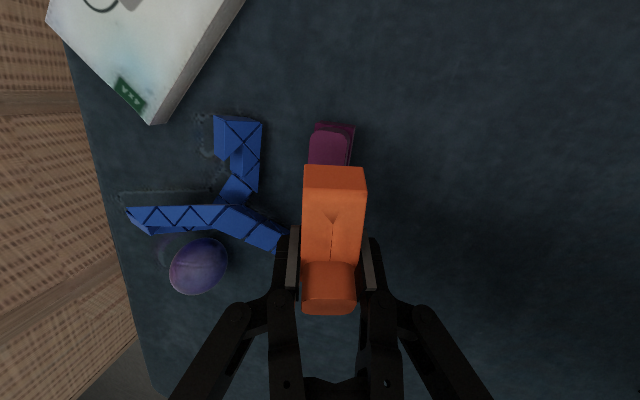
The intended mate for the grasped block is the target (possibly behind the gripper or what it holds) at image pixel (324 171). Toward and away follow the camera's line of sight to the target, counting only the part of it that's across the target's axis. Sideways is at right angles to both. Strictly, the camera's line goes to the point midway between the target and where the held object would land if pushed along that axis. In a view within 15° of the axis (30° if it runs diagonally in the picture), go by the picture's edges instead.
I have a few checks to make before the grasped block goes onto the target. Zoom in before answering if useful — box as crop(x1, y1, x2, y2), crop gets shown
crop(140, 90, 410, 360)
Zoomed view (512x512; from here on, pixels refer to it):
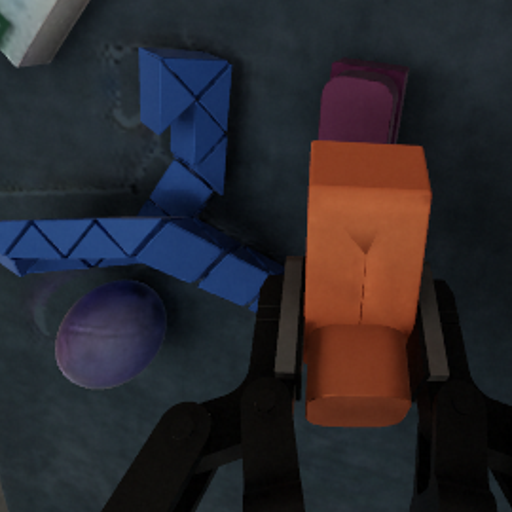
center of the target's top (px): (350, 153)
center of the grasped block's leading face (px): (356, 216)
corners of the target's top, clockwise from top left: (322, 72), (397, 83), (374, 226), (310, 213)
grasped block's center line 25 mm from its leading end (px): (359, 282)
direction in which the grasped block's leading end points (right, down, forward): [0.00, -0.76, 0.65]
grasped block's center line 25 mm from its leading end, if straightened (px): (340, 254)
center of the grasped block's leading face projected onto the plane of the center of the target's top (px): (375, 173)
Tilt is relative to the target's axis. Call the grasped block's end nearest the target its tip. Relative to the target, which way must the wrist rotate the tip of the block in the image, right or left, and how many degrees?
Right, 21 degrees
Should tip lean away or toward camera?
away
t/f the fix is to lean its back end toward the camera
true
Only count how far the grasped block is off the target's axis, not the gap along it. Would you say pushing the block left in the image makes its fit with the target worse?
No
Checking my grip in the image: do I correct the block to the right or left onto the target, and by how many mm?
Left, 13 mm
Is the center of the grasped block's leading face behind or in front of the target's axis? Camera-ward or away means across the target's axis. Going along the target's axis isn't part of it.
behind
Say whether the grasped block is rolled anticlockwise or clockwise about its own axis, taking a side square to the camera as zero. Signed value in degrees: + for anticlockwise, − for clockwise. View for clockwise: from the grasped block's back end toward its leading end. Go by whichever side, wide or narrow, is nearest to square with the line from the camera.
-7
